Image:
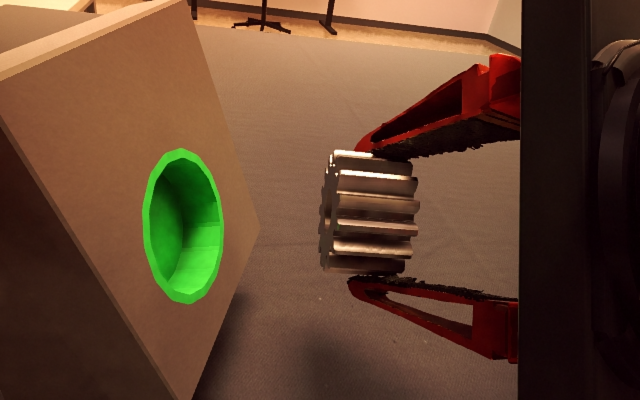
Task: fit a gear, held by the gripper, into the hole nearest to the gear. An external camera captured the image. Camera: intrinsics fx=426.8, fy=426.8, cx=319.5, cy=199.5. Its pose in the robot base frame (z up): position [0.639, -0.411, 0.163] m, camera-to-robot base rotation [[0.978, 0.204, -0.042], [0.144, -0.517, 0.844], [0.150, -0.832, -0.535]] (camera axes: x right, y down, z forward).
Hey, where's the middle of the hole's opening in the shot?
(190, 225)
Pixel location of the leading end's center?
(327, 210)
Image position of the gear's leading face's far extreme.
(319, 208)
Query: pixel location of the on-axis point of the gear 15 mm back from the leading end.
(369, 214)
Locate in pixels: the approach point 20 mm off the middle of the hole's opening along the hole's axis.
(248, 221)
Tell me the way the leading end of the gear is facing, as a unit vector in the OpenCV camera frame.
[-0.99, -0.08, -0.14]
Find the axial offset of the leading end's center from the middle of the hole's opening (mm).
41.4
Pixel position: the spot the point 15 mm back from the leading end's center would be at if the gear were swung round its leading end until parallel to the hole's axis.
(370, 207)
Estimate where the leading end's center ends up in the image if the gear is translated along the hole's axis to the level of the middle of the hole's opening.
(218, 218)
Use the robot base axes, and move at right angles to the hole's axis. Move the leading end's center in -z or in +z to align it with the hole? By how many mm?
9.1 mm +z
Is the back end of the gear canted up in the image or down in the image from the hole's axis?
down
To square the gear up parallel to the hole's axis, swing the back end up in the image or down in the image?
up
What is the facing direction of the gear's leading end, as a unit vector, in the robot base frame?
[-0.98, -0.22, 0.00]
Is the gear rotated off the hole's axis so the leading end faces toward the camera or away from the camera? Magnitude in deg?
21° toward
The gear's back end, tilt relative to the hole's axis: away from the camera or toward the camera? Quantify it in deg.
21° away
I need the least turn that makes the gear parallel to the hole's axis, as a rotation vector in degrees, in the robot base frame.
[4, -19, -12]
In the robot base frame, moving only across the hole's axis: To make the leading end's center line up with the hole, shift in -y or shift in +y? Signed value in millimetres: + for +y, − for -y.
-18.2
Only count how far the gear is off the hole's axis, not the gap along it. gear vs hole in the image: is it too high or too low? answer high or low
high
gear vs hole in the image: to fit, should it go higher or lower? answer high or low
low
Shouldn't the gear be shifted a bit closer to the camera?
Yes
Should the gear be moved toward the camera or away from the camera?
toward the camera
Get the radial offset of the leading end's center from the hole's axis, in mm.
20.6
